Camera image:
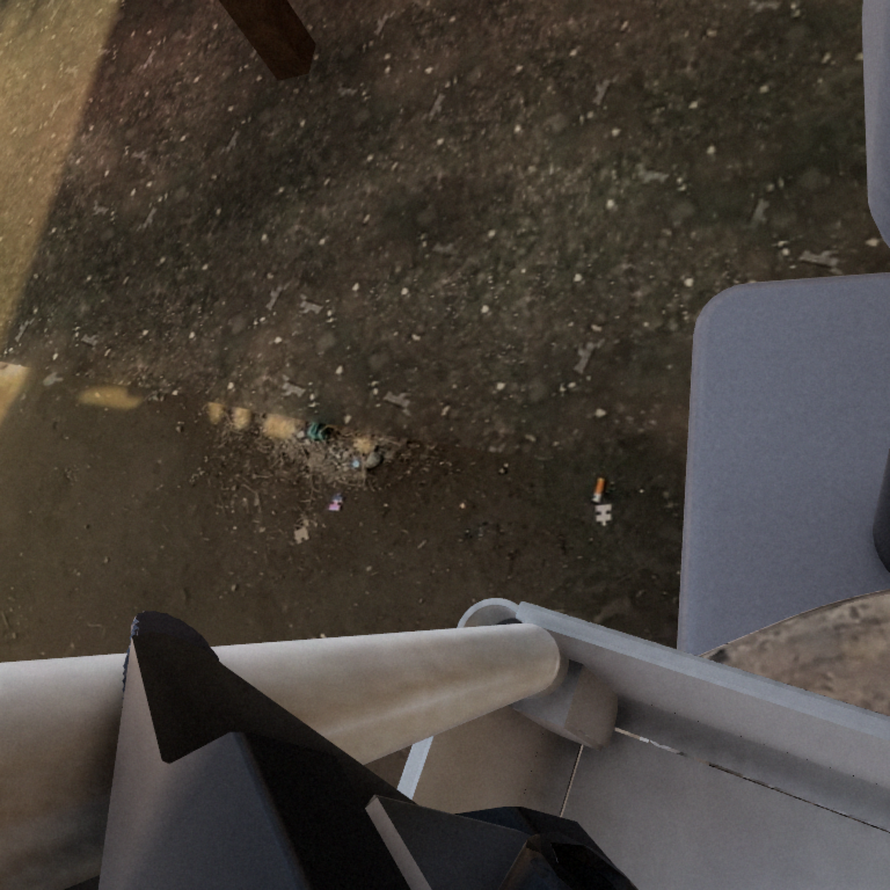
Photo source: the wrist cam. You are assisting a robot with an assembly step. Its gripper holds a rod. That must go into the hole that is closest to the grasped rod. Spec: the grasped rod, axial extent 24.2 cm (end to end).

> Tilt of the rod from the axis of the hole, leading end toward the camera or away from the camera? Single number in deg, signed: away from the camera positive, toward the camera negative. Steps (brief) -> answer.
Leading end at (526, 658)
50 mm back along its center line: (447, 677)
If it were straight, that would be at (434, 610)
The difference has a component of 38.6 px toward the camera
At about 5.93 px/mm, that's 38.6 / 5.93 = 6.5 mm
Its tail end leans asin(6.5 / 50) = 7° that way, so its leading end points away from the camera
=> +7
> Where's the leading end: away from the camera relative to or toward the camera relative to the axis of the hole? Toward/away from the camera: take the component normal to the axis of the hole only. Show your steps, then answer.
Leading end at (526, 658), hole at (493, 639)
Gap along the axis ≈ 2.8 mm
Pushed straight in, it lands at (530, 660)
Its miss has a component of 42.7 px toward the camera
Scale that way ≈ 4.47 px/mm
Offset = 42.7 / 4.47 = 9.6 mm
=> Toward
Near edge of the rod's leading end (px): (558, 673)
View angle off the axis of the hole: 21°
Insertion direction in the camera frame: [0.38, 0.37, 0.85]
